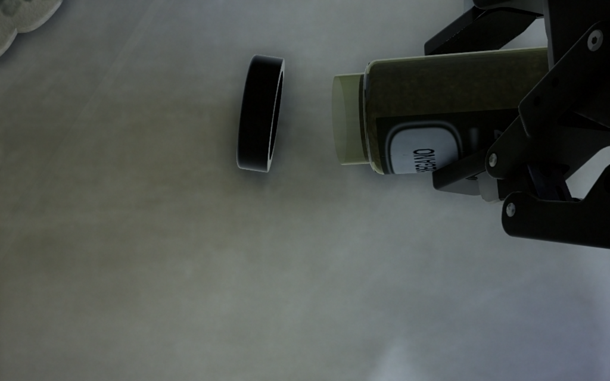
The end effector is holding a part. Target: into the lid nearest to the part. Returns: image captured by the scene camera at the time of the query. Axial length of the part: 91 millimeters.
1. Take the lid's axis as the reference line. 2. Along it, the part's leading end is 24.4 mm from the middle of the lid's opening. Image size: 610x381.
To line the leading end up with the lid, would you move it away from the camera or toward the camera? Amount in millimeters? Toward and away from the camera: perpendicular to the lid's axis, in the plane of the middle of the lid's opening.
Hard to tell from this view: somewhere between 14.0 mm toward and 15.0 mm away. A closer look or another angle would help.
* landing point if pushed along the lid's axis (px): (276, 110)
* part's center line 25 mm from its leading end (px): (404, 115)

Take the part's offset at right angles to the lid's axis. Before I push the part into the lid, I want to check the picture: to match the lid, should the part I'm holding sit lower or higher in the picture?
lower

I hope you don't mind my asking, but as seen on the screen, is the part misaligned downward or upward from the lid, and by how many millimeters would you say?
Upward, 1.9 mm
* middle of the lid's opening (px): (276, 115)
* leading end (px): (339, 120)
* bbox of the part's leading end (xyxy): [331, 75, 346, 164]

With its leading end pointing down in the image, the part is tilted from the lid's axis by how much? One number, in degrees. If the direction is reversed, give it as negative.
12

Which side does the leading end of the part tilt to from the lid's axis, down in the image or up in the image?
down

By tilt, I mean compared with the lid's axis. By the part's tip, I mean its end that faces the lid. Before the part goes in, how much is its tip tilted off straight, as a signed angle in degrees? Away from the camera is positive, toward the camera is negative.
+10°

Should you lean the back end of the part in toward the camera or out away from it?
away
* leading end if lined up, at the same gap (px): (338, 124)
